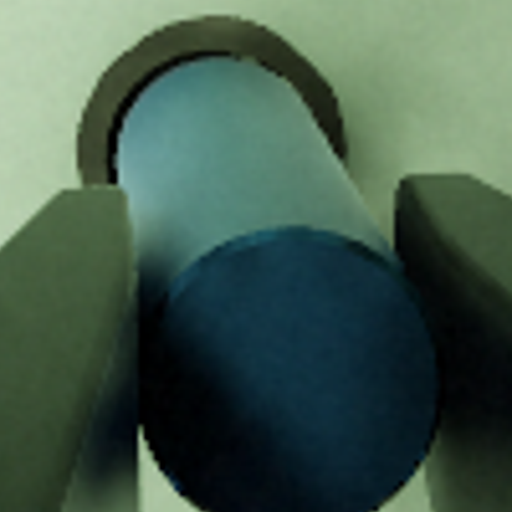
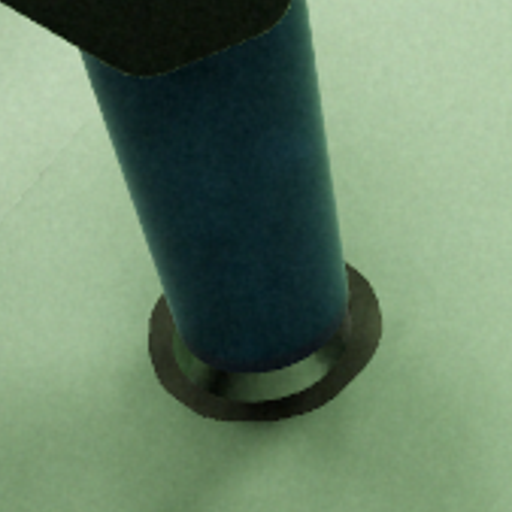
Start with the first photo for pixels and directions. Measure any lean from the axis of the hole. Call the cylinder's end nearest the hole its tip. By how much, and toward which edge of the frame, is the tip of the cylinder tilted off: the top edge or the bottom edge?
2.0° toward the top edge

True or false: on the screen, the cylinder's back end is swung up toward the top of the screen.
False

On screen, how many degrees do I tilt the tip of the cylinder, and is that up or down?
2.0°, down
